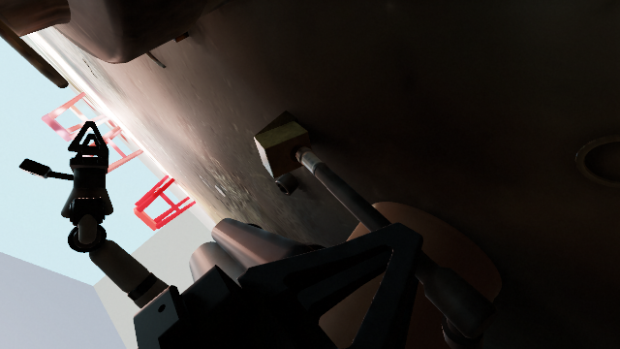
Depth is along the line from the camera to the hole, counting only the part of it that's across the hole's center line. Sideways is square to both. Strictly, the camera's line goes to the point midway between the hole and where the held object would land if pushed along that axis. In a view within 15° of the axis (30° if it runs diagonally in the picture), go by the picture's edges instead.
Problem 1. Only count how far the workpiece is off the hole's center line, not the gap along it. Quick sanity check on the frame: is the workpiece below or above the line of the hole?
Above

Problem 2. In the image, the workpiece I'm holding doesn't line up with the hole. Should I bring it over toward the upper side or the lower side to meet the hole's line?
lower

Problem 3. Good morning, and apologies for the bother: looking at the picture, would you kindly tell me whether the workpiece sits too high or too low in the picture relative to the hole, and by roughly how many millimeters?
Too high, by 2.4 mm

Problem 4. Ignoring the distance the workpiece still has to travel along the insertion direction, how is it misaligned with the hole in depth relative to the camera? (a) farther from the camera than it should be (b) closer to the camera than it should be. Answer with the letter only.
b
